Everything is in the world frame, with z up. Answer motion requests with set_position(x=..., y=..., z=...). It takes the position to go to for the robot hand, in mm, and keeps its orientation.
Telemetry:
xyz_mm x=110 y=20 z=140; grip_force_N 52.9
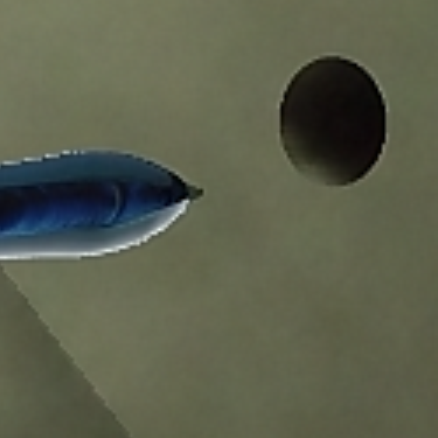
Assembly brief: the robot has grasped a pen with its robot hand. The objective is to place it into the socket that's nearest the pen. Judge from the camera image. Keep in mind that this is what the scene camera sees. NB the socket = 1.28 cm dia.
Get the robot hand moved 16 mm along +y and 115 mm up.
set_position(x=110, y=36, z=255)

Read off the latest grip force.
52.9 N
